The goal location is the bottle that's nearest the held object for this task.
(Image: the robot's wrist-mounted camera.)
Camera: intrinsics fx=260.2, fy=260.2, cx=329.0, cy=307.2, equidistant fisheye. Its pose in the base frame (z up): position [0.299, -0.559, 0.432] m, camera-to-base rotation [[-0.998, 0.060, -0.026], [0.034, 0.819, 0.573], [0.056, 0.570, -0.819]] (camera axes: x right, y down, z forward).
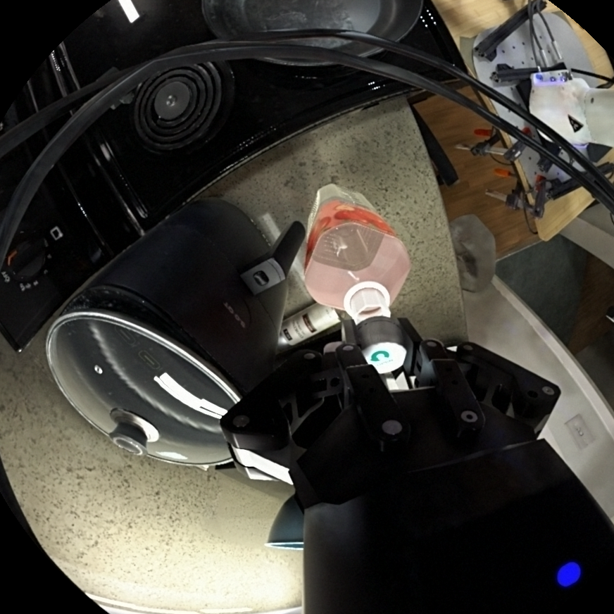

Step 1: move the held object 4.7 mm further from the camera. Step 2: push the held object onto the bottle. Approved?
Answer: No. That move goes the wrong way. Swing the held object's back end 4.1° to the right and 4.4° nearer to the camera, pivoting on its leading end. Shift the held object 4.7 mm nearer to the camera. Then guide it straight on.
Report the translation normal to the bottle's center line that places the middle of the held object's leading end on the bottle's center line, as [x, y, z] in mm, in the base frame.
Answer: [1.4, -4.5, 0.0]
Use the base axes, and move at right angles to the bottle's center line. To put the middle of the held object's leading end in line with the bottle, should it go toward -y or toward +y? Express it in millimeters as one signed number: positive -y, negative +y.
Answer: 4.5
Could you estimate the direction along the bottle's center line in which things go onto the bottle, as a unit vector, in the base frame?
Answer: [0.00, 0.00, -1.00]
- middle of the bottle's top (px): [372, 319]
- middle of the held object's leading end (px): [376, 333]
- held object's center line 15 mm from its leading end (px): [380, 351]
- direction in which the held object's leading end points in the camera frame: [-0.01, -0.65, 0.76]
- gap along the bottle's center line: 8.9 mm
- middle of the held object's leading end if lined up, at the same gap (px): [374, 328]
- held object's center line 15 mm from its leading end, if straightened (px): [381, 350]
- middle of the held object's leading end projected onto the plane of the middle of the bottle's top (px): [373, 325]
